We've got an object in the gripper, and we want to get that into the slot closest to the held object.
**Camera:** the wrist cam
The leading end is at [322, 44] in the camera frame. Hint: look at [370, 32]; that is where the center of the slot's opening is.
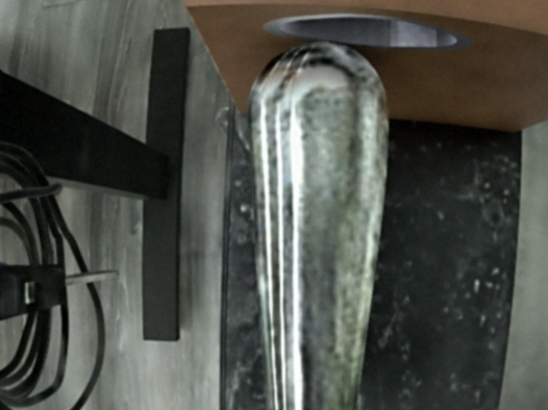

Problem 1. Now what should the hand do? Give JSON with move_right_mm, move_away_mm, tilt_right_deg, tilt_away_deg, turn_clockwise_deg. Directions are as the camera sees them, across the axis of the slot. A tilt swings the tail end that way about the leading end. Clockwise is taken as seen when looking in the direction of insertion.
{"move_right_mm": 7.5, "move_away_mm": -4.1, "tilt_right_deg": 0, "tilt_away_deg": 5, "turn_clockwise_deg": 0}
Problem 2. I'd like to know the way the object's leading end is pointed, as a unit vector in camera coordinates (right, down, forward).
[0.04, -0.99, -0.12]
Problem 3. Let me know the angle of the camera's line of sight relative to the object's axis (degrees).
64°
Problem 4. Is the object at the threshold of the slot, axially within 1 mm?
yes
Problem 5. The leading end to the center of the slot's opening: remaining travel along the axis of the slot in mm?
1 mm
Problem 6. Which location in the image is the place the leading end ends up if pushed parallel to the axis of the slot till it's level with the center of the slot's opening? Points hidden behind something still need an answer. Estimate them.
[322, 40]
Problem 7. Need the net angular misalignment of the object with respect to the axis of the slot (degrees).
5°
